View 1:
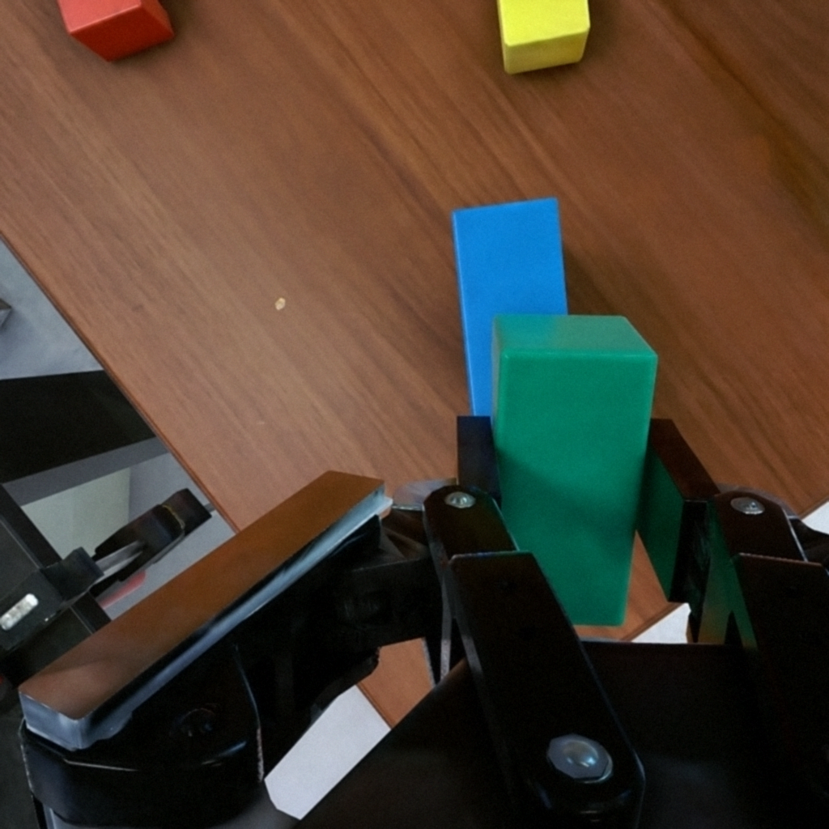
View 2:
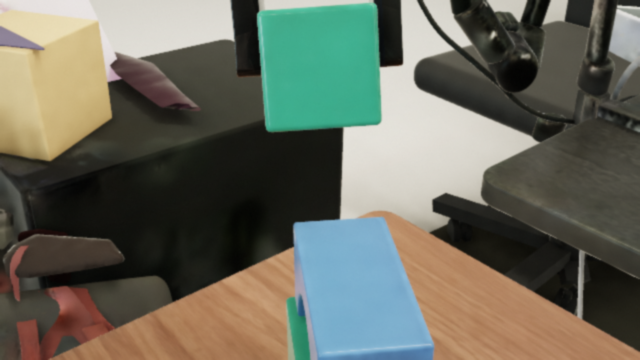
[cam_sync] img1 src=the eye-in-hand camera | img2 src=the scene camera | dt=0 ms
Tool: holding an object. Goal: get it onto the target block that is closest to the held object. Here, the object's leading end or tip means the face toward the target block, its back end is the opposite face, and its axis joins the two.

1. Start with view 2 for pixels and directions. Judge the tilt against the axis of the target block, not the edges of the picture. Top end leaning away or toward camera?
away
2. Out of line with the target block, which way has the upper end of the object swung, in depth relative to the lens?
Away from the lens
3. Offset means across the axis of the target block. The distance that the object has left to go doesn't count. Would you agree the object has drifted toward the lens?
No
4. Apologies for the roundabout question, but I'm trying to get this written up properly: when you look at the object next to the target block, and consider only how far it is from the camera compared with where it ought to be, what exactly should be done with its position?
Move it closer to the camera
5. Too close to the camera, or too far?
Too far.
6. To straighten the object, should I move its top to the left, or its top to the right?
Top to the right
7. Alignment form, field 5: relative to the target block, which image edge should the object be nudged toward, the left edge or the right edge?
Right edge
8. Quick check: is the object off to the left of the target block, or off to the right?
It's off to the left.
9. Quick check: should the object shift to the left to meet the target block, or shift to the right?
It should shift to the right.
